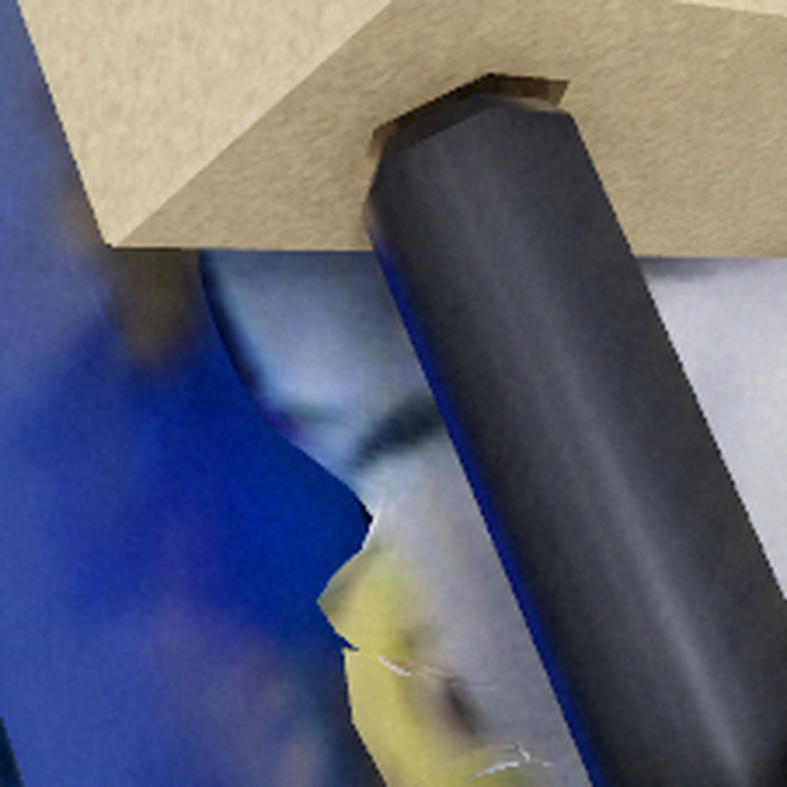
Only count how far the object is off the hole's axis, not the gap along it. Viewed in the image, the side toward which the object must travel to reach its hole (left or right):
Right
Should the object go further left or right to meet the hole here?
right
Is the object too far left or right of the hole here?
left
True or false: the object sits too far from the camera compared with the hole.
False
